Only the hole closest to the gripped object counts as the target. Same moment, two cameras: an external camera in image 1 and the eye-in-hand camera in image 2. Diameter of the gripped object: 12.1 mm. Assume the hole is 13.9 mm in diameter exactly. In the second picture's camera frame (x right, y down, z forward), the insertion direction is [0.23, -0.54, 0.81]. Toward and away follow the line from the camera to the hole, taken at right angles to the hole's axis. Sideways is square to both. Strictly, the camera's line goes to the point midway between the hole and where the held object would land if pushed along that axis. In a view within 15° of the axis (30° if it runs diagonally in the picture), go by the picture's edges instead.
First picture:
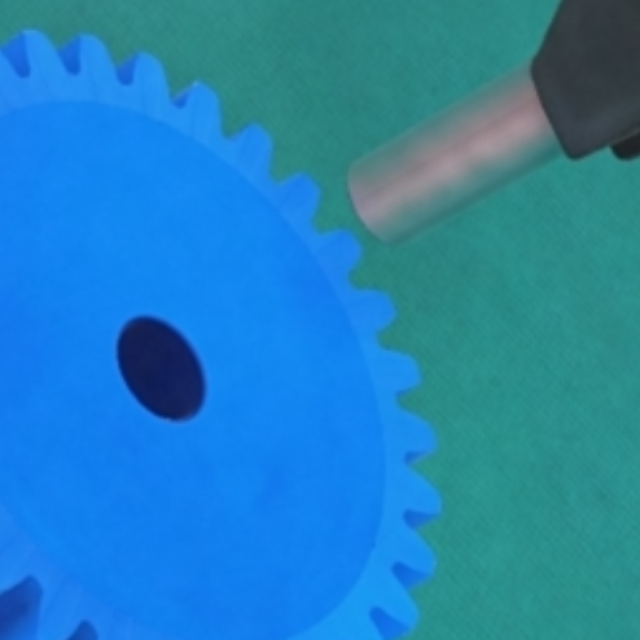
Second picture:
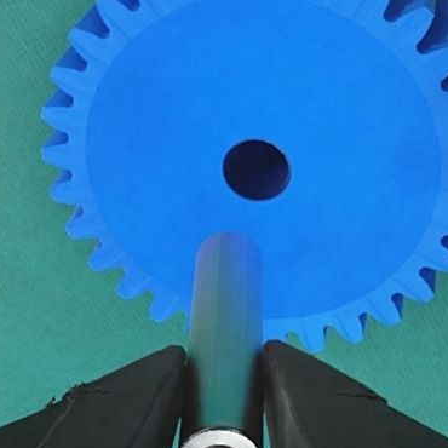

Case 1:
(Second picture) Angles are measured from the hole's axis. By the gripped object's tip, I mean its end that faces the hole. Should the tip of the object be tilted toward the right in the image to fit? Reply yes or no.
yes
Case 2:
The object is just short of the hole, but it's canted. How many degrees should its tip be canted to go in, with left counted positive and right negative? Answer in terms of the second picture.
-9°
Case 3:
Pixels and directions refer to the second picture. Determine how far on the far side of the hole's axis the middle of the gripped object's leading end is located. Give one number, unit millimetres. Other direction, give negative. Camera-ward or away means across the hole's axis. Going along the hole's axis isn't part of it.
-3
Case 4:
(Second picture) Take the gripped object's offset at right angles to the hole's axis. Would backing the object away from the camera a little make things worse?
No
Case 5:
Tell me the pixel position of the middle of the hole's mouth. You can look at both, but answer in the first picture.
[162, 368]
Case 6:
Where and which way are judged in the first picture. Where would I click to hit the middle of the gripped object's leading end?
[377, 205]
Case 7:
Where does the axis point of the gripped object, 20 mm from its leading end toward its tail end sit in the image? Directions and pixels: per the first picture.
[503, 132]
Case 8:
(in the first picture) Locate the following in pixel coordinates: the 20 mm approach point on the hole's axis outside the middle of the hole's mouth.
[263, 304]
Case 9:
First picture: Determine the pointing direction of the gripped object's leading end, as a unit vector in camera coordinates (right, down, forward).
[-0.75, 0.42, 0.51]
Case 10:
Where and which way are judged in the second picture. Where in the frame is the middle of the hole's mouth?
[256, 170]
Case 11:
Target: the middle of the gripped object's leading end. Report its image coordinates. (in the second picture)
[229, 258]
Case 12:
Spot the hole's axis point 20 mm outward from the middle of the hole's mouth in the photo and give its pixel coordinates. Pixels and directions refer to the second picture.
[240, 215]
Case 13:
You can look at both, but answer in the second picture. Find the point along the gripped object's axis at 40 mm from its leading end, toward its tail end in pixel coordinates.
[223, 399]
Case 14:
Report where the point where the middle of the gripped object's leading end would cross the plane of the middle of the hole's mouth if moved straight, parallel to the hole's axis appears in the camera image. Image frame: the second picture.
[264, 158]
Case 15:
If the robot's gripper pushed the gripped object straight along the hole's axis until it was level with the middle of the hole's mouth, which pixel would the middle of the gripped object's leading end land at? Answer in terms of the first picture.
[160, 344]
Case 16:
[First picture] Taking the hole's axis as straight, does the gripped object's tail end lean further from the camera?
yes
